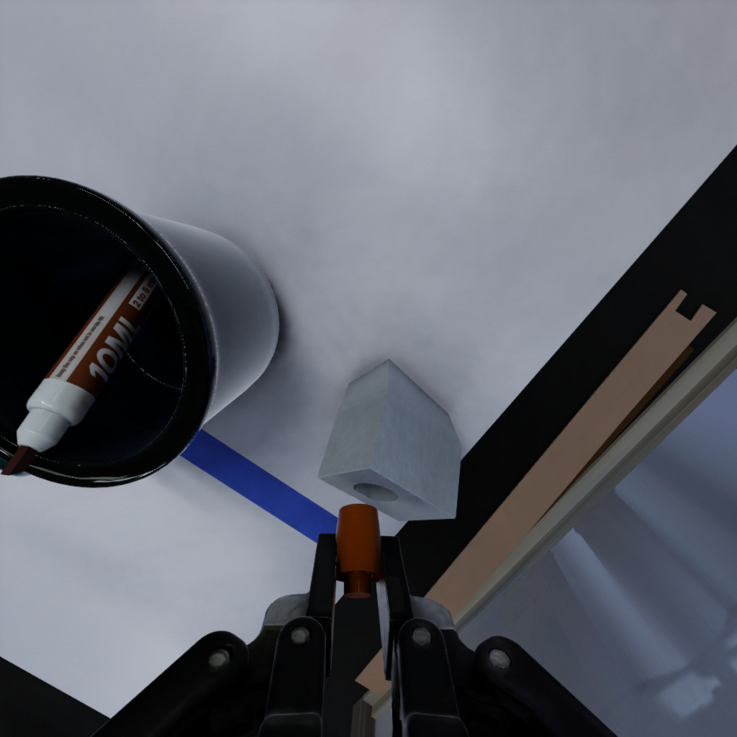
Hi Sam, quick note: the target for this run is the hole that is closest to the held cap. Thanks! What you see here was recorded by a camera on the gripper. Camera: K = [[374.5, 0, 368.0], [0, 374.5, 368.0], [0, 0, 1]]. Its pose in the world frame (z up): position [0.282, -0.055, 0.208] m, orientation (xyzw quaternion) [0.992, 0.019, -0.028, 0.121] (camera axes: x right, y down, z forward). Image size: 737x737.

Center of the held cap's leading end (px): (358, 511)
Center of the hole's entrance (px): (375, 492)
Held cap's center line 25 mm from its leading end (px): (357, 584)
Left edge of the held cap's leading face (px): (338, 510)
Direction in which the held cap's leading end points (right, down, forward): [-0.01, -0.74, 0.67]
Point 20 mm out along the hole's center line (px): (364, 544)
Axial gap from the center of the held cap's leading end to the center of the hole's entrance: 10 mm
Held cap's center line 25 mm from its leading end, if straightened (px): (341, 583)
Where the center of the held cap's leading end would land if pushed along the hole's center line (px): (364, 486)

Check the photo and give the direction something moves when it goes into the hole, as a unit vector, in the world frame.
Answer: [0.16, 0.63, -0.76]

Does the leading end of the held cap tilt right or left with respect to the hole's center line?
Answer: Left

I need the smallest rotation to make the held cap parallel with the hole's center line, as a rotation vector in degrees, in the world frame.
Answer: [5, -11, -8]

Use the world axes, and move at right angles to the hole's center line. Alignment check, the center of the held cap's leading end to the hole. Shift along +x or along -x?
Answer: +x

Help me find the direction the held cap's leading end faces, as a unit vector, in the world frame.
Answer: [-0.07, 0.56, -0.83]

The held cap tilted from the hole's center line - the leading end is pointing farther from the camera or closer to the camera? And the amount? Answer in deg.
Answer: Farther, 7 degrees

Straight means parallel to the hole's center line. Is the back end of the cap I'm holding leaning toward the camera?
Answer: Yes.

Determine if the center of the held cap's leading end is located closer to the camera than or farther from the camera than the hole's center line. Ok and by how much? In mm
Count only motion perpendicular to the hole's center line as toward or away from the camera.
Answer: Closer, 4 mm

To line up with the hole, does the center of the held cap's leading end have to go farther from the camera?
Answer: Yes
